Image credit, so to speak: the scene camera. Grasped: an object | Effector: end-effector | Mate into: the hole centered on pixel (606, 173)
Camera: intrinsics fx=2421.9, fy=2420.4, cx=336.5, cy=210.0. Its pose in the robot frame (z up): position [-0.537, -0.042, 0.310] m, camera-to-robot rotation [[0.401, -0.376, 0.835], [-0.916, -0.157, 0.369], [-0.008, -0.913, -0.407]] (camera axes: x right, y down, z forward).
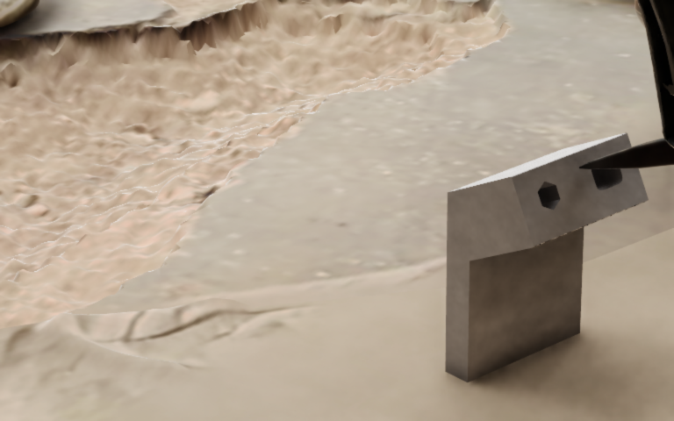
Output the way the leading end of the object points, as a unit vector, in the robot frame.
[0.40, 0.82, -0.41]

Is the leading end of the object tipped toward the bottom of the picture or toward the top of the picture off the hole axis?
up

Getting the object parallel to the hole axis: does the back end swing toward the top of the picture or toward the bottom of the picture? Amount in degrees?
2.8 degrees up

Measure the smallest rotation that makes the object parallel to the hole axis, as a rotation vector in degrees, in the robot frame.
[-2, 1, 1]

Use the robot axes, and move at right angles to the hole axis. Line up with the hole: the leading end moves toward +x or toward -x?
+x

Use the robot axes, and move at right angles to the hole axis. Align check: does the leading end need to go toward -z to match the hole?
yes

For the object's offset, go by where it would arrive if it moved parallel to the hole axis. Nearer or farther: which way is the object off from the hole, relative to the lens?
Nearer

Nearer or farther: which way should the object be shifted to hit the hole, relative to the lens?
Farther
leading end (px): (586, 164)
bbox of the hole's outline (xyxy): [589, 154, 624, 192]
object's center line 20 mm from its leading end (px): (639, 155)
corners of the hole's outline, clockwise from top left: (589, 164), (615, 154), (624, 181), (598, 192)
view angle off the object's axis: 42.6 degrees
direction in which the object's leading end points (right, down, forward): [-0.59, 0.10, 0.80]
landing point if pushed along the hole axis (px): (582, 165)
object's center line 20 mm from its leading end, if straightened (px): (638, 152)
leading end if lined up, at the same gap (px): (610, 172)
